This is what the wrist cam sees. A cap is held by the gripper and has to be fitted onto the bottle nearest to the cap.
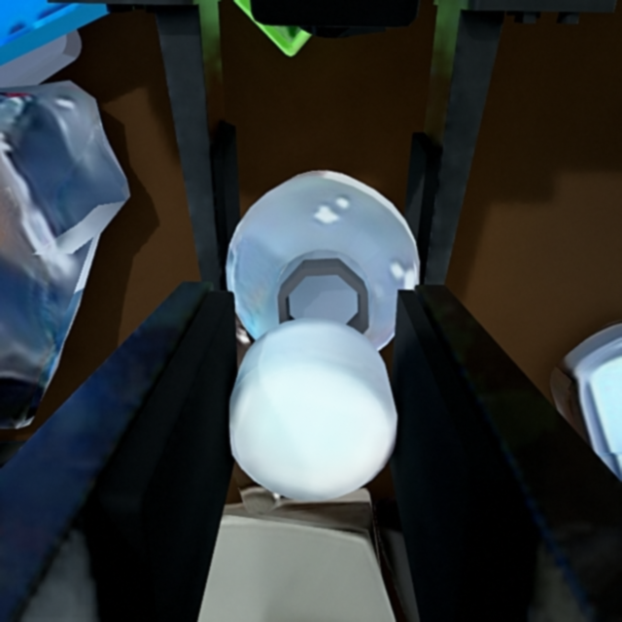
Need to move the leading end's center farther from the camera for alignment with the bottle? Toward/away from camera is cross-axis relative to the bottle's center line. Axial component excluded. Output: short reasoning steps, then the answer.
Leading end at (312, 388), bottle at (323, 312)
Gap along the axis ≈ 20.5 mm
Pushed straight on, it lands at (313, 342)
Its miss has a component of 30.1 px farther from the camera
Scale that way ≈ 5.33 px/mm
Offset = 30.1 / 5.33 = 5.6 mm
Answer: no
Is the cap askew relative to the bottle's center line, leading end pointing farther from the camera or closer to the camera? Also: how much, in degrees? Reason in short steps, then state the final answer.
Leading end at (312, 388)
10 mm back along its center line: (311, 424)
If it were straight, that would be at (312, 419)
The difference has a component of 5.6 px farther from the camera
At about 7.11 px/mm, that's 5.6 / 7.11 = 0.8 mm
Its tail end leans asin(0.8 / 10) = 5° that way, so its leading end points closer to the camera
Answer: closer, 5°
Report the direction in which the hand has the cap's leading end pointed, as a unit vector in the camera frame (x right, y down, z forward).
[0.02, -0.34, 0.94]
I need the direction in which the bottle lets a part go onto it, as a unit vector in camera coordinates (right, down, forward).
[0.01, -0.26, 0.96]
